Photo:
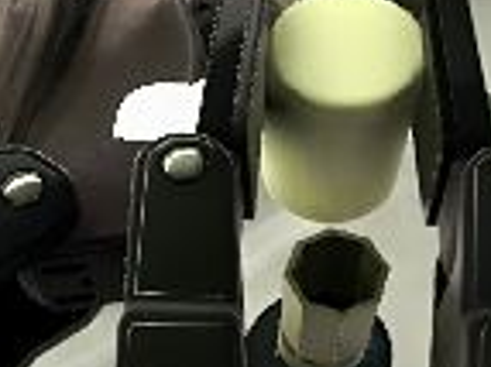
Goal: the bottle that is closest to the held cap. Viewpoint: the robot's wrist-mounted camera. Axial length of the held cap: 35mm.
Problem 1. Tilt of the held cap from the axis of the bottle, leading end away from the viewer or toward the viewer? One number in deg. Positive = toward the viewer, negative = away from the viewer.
1
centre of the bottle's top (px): (337, 272)
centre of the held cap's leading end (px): (330, 169)
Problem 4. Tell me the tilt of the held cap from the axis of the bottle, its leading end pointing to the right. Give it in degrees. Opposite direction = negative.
1
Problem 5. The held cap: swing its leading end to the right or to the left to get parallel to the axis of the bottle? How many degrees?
left, 1°
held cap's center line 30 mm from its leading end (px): (340, 64)
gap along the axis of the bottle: 22 mm
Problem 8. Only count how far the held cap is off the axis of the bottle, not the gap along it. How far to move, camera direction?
11 mm toward the camera.
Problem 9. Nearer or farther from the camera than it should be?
farther
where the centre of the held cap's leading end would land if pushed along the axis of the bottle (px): (323, 224)
